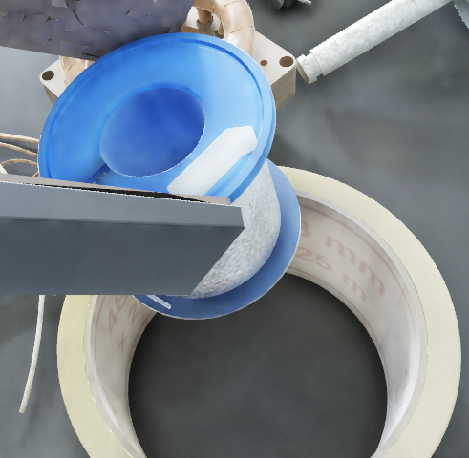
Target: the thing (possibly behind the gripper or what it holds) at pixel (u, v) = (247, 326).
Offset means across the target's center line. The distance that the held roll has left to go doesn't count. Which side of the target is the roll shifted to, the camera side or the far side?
The far side, 24.9 mm.
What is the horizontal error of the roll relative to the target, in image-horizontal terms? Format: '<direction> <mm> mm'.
left 6.7 mm
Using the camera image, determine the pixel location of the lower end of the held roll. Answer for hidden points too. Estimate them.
[202, 228]
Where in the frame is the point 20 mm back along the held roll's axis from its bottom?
[181, 188]
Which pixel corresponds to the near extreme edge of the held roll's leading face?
[217, 317]
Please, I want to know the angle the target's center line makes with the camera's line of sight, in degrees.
21.0°
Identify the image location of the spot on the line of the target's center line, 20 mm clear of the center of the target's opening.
[242, 293]
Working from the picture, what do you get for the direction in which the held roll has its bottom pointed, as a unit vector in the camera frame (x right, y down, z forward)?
[0.32, 0.46, 0.83]
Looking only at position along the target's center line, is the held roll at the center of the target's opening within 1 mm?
No
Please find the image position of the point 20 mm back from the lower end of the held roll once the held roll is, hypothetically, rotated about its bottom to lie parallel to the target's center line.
[193, 186]
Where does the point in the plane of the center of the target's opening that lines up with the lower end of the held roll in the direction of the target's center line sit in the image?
[205, 243]
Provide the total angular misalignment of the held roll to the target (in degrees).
8.0°
